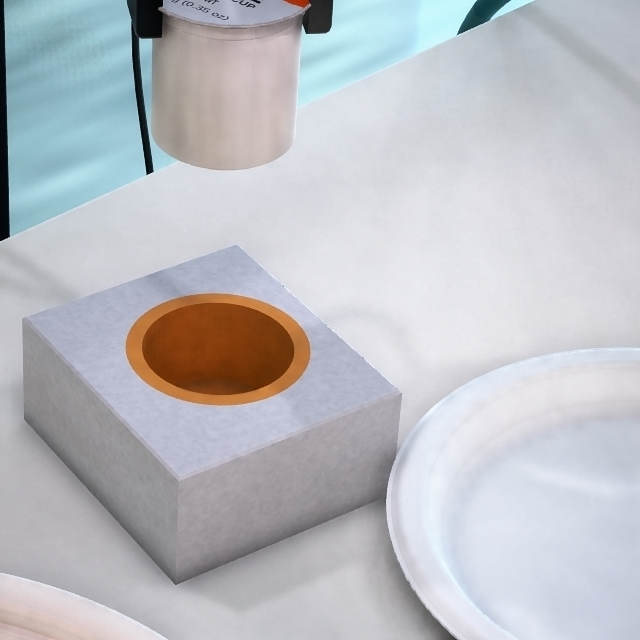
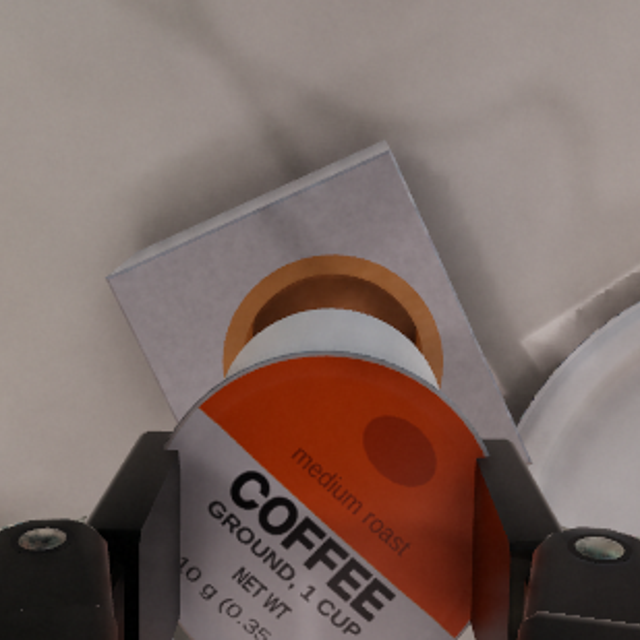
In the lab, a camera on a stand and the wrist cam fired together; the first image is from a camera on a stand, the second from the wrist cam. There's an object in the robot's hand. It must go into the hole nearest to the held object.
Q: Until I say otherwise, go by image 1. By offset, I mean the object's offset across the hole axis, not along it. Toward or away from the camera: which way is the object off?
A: Away from the camera
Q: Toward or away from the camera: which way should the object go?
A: Toward the camera
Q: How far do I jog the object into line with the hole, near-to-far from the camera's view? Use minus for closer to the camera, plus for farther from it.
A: -8.5 mm
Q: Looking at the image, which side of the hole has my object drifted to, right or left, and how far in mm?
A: Left, 1.1 mm
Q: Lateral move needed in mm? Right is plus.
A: 1.1 mm
